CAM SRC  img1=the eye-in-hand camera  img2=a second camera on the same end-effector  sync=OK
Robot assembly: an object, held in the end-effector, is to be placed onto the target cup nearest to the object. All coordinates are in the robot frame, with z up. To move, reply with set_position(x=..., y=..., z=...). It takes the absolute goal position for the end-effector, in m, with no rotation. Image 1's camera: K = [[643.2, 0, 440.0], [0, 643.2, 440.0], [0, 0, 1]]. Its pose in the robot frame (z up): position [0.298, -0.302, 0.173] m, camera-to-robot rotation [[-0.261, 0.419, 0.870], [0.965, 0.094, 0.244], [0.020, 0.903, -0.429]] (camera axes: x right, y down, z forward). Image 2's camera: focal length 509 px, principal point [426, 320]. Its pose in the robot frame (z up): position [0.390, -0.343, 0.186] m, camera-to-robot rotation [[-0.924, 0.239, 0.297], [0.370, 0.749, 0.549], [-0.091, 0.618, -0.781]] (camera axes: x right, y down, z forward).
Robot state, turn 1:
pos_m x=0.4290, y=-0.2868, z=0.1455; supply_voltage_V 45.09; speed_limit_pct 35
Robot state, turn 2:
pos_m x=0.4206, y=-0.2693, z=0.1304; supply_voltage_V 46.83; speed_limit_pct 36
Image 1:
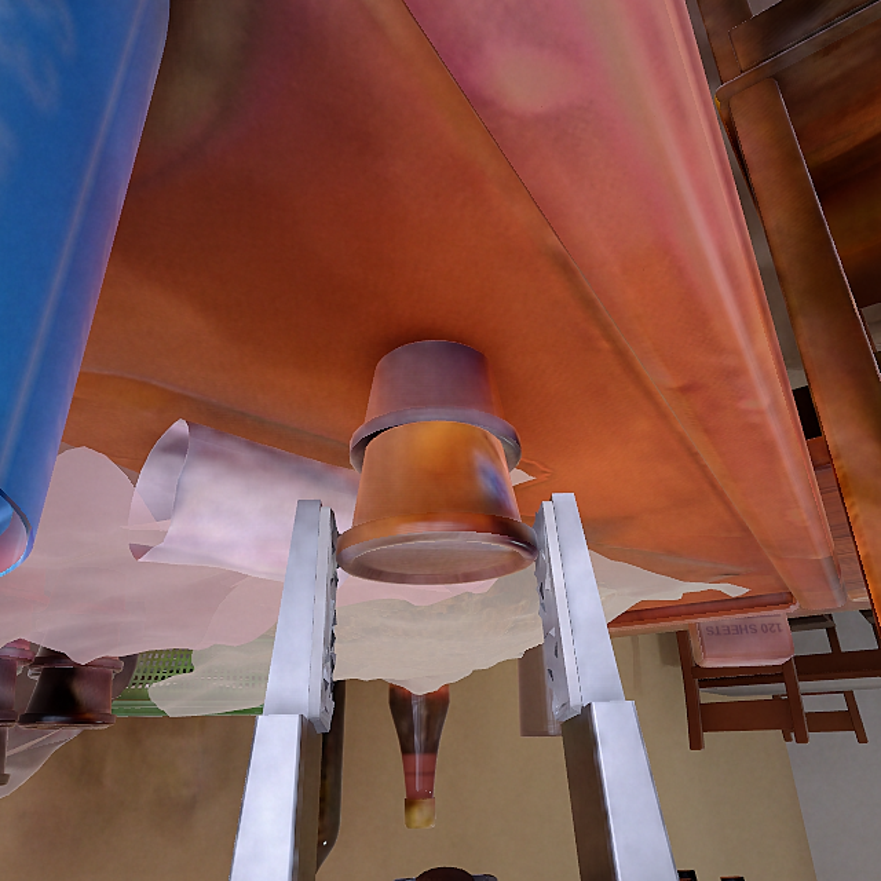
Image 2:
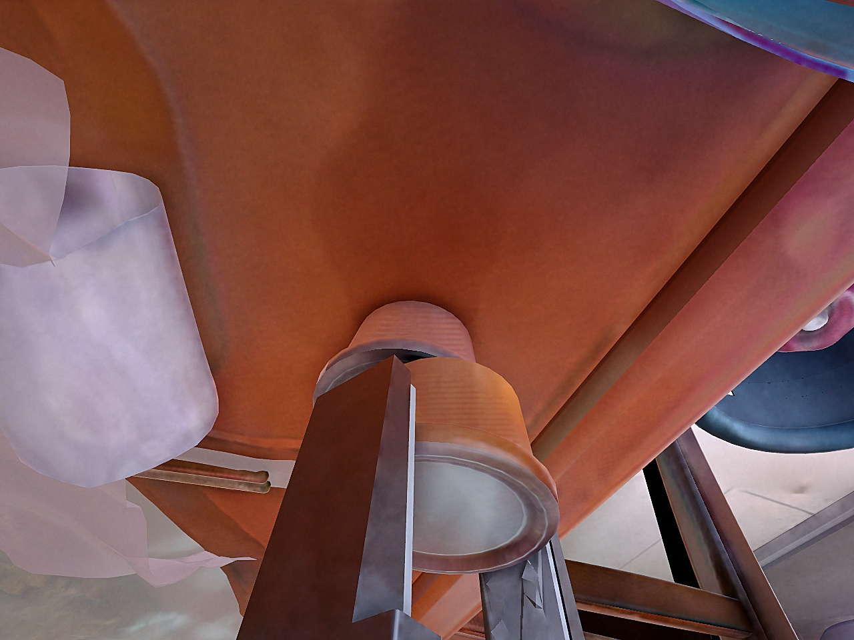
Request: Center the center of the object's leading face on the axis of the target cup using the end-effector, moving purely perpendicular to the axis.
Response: set_position(x=0.4327, y=-0.2656, z=0.1304)
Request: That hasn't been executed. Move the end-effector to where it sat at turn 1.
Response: set_position(x=0.4290, y=-0.2868, z=0.1455)
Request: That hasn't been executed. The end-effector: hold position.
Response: set_position(x=0.4206, y=-0.2693, z=0.1304)
